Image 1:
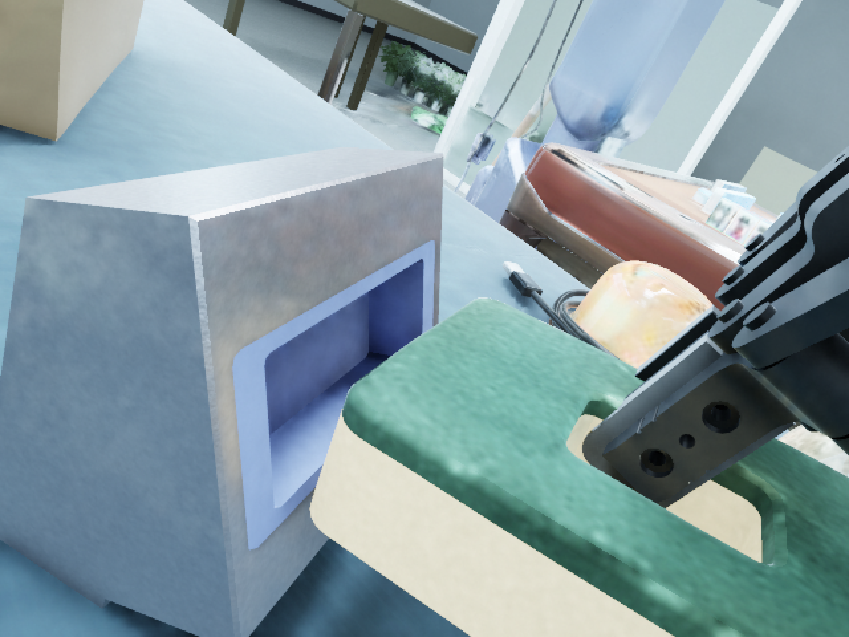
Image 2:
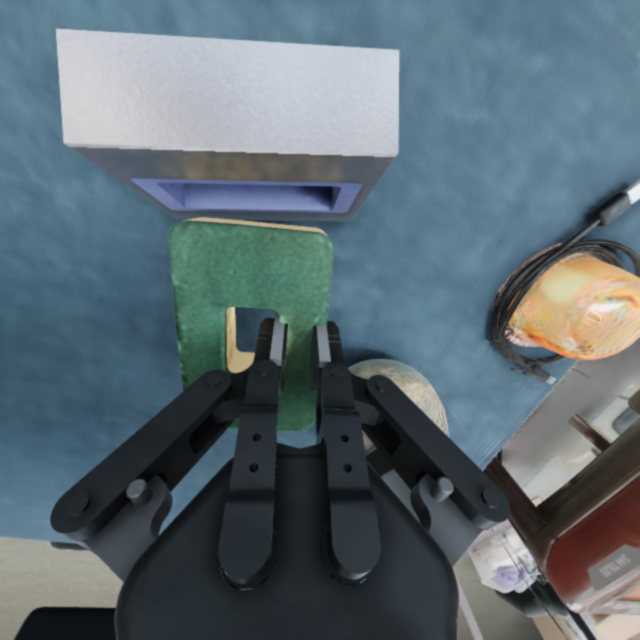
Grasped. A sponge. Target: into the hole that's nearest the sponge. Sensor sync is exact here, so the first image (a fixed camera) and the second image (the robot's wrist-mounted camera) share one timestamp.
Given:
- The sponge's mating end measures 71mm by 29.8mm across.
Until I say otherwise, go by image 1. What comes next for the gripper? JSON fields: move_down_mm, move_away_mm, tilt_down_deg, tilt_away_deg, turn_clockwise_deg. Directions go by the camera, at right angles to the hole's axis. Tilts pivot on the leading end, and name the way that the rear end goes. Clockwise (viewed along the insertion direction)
{"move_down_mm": -3.1, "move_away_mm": -1.6, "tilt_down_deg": -18, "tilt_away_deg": -4, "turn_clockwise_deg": -1}
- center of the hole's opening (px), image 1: [363, 361]
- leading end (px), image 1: [404, 383]
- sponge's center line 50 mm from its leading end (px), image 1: [609, 502]
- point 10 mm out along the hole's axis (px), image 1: [402, 369]
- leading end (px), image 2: [257, 224]
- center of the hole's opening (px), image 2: [256, 198]
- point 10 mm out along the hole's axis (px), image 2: [256, 221]
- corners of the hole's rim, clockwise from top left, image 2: [154, 182], [342, 186], [332, 210], [186, 208]
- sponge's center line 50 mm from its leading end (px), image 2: [256, 322]
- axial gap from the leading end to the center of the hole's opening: 10 mm
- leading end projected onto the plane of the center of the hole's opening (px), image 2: [257, 201]
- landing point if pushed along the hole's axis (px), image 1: [363, 375]
